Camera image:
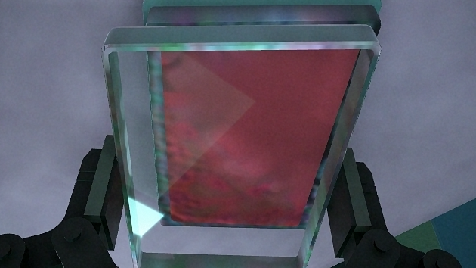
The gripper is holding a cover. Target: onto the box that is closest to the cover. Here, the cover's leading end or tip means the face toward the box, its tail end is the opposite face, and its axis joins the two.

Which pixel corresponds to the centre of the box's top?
(245, 149)
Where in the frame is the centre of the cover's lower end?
(227, 168)
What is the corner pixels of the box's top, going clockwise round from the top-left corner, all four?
(138, 9), (383, 24), (306, 230), (160, 227)
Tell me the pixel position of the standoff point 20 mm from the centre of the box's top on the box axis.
(246, 188)
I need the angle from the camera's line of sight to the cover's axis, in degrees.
47
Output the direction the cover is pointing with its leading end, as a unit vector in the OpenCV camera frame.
[-0.02, -0.68, 0.74]
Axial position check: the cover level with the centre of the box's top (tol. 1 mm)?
no
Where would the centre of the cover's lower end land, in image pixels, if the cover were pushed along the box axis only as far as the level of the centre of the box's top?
(227, 147)
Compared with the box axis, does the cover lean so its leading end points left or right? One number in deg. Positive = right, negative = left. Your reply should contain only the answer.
0
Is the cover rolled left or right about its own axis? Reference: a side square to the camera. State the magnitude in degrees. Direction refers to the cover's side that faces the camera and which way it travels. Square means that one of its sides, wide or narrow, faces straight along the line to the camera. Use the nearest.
3° right
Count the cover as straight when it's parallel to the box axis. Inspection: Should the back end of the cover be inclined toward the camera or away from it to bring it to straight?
The back end should be inclined 4° away from the camera.
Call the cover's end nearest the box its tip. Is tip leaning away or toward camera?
away
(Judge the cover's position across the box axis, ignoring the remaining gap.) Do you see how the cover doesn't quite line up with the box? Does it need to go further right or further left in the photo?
It needs to go further right.
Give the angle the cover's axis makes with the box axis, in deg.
4
